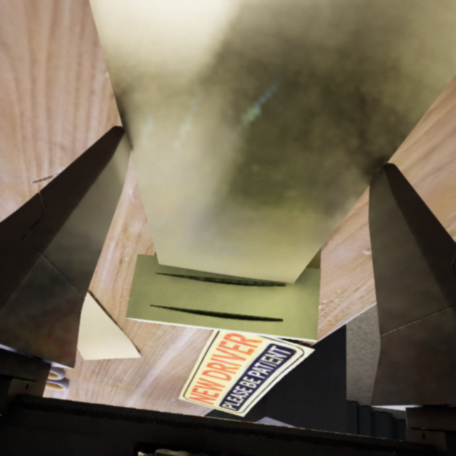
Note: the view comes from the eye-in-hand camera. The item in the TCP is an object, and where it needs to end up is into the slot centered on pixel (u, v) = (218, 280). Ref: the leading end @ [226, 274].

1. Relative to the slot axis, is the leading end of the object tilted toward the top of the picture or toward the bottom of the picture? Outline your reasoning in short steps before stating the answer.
Leading end at [226, 274]
50 mm back along its center line: [233, 242]
If it were straight, that would be at [206, 253]
The difference has a component of 11.0 px toward the top of the picture
At about 2.02 px/mm, that's 11.0 / 2.02 = 5.4 mm
Its tail end leans asin(5.4 / 50) = 6° that way, so its leading end points toward the bottom of the picture
Answer: down
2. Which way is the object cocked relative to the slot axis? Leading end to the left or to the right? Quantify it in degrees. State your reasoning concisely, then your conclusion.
Leading end at [226, 274]
50 mm back along its center line: [233, 242]
If it were straight, that would be at [206, 253]
The difference has a component of 26.1 px to the right
At about 2.05 px/mm, that's 26.1 / 2.05 = 12.7 mm
Its tail end leans asin(12.7 / 50) = 15° that way, so its leading end points to the left
Answer: left, 15°
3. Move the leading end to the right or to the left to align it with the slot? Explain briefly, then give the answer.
Leading end at [226, 274], slot at [218, 280]
Gap along the axis ≈ 10.4 mm
Pushed straight in, it lands at [229, 277]
Its miss has a component of 11.5 px to the right
Scale that way ≈ 1.59 px/mm
Offset = 11.5 / 1.59 = 7.2 mm
Answer: left
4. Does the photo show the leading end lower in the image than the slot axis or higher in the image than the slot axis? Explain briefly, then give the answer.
Leading end at [226, 274], slot at [218, 280]
Gap along the axis ≈ 10.4 mm
Pushed straight in, it lands at [229, 277]
Its miss has a component of 3.0 px toward the top of the picture
Scale that way ≈ 1.6 px/mm
Offset = 3.0 / 1.6 = 1.9 mm
Answer: higher
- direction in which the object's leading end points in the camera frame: [-0.07, 0.41, 0.91]
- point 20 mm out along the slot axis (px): [210, 274]
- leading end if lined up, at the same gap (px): [214, 277]
